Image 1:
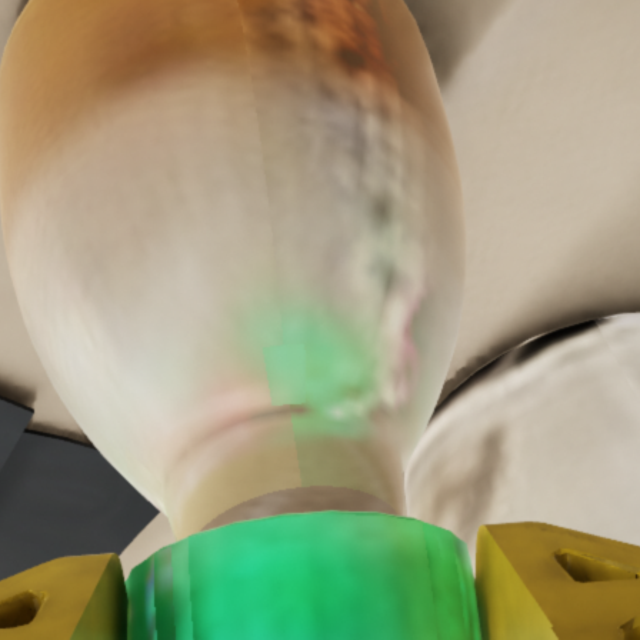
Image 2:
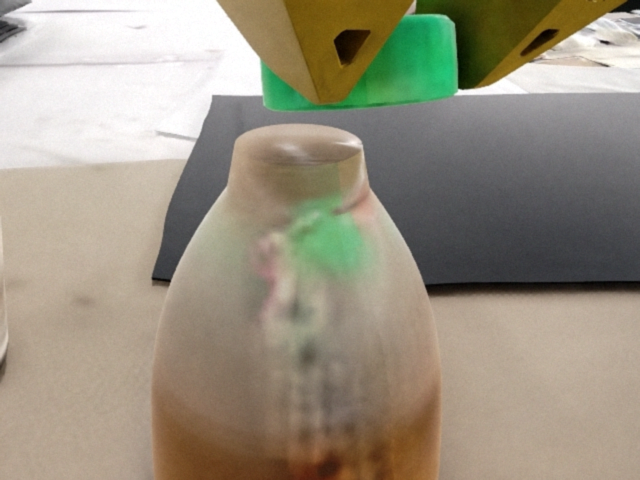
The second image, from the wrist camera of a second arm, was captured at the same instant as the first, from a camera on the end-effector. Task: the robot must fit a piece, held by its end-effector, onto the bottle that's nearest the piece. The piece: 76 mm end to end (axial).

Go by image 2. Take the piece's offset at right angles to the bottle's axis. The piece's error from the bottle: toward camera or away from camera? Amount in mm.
Toward camera, 10.2 mm.
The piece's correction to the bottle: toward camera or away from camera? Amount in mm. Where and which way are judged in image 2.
Away from camera, 10.2 mm.
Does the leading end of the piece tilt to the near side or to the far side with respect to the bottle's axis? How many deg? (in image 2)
12 degrees to the near side
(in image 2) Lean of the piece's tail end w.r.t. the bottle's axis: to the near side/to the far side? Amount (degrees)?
12 degrees to the far side
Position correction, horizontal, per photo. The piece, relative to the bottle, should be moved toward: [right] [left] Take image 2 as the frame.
Left
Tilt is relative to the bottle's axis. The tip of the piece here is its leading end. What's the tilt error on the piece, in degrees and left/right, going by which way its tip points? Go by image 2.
6° right
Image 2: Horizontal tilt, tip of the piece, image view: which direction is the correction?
Left
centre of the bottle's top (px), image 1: [295, 551]
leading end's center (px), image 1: [298, 570]
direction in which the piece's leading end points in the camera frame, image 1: [-0.10, -0.85, 0.52]
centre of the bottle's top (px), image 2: [298, 142]
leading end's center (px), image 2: [359, 102]
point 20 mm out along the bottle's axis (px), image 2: [299, 33]
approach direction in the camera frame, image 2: [-0.02, 0.89, 0.46]
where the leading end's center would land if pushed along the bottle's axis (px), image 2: [356, 163]
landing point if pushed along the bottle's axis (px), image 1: [281, 474]
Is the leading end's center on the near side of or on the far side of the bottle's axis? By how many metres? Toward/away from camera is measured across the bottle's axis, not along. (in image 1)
0.0147 m to the near side
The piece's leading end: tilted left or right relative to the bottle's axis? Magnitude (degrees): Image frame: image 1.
5 degrees right
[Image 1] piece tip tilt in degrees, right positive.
5
